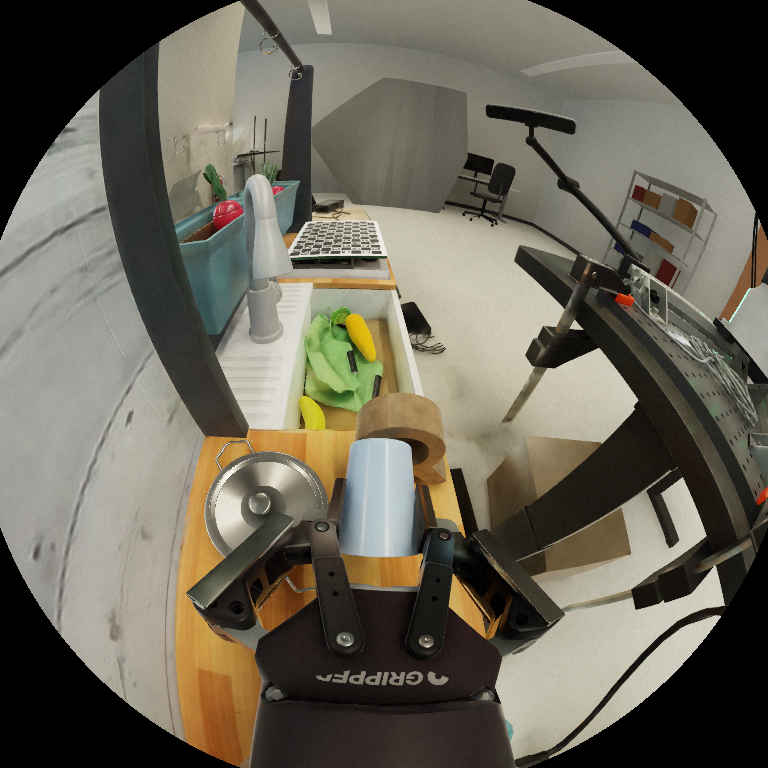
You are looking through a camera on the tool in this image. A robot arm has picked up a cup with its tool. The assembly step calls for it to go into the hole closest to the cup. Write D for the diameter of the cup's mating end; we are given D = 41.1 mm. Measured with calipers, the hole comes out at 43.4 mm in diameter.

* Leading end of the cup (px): [380, 446]
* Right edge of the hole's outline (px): [429, 453]
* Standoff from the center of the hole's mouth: 11.4 mm

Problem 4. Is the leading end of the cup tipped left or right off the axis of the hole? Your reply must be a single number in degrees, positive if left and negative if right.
-1

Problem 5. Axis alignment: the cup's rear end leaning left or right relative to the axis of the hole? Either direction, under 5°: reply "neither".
neither
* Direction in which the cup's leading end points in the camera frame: [0.02, -0.87, 0.49]
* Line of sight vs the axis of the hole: 60°

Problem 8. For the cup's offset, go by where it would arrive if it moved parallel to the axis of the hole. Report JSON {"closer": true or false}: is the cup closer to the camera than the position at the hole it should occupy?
{"closer": true}

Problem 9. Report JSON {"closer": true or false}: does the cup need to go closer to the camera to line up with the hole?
{"closer": false}
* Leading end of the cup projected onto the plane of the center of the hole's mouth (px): [381, 431]

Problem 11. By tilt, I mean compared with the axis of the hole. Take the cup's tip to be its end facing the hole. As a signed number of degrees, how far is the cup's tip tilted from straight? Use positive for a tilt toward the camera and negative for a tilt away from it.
+15°
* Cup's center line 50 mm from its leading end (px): [378, 527]
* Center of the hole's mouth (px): [400, 453]
